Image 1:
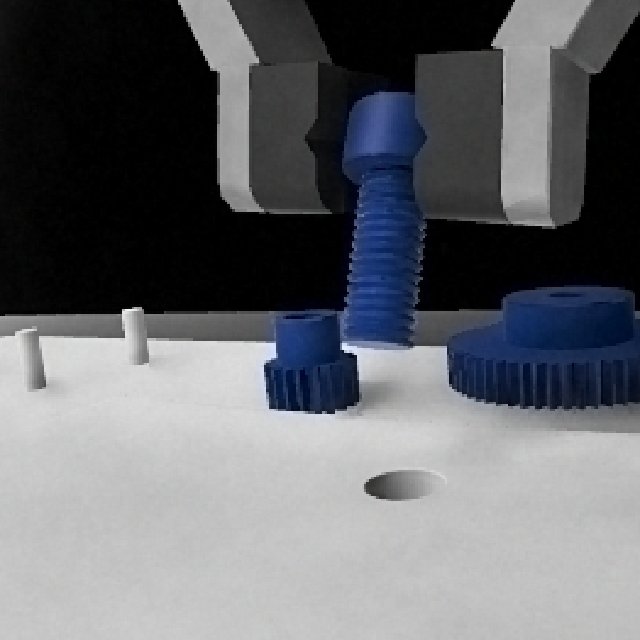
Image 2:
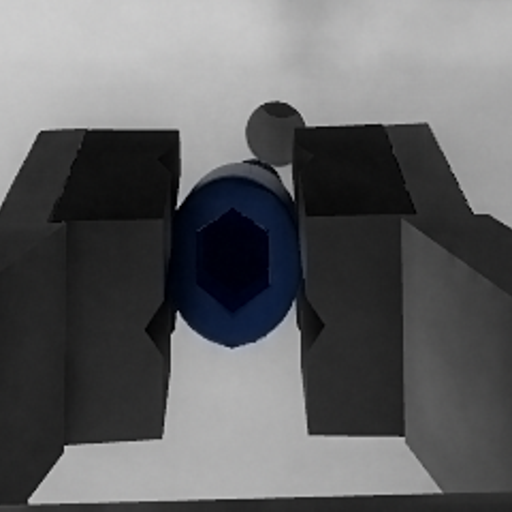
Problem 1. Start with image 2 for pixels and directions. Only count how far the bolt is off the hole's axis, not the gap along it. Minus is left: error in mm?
-2 mm
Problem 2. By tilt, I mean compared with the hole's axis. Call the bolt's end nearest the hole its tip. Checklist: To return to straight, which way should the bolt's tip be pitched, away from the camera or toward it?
The tip should be pitched 21° toward the camera.
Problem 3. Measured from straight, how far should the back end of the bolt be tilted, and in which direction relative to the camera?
21°, away from the camera
